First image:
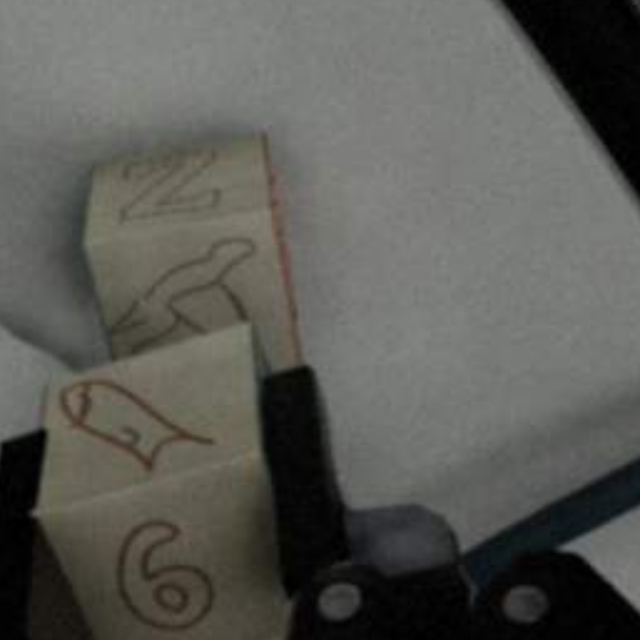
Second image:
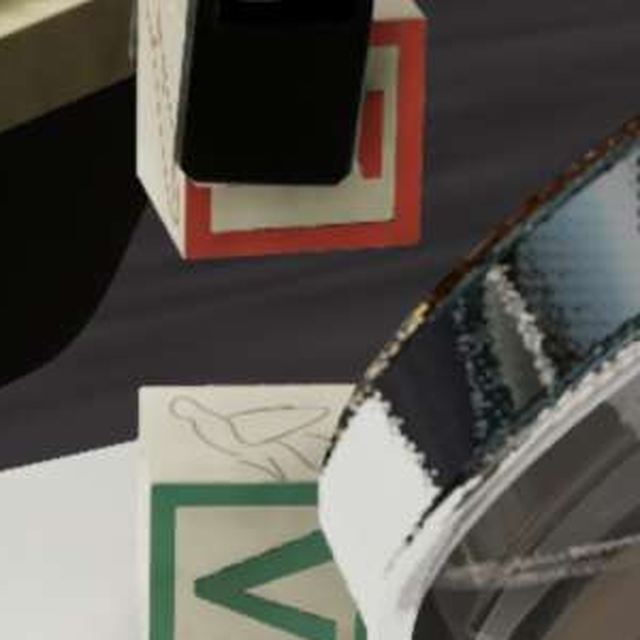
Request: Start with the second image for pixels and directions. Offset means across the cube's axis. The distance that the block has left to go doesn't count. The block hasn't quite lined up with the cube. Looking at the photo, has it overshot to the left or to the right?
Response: It has overshot to the right.
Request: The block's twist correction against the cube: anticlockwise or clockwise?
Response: The twist correction is clockwise.
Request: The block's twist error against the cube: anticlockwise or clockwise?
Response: The twist error is anticlockwise.
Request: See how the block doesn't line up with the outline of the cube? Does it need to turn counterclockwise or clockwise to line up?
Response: clockwise
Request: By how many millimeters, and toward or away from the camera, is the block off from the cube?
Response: 1.7 mm toward the camera.
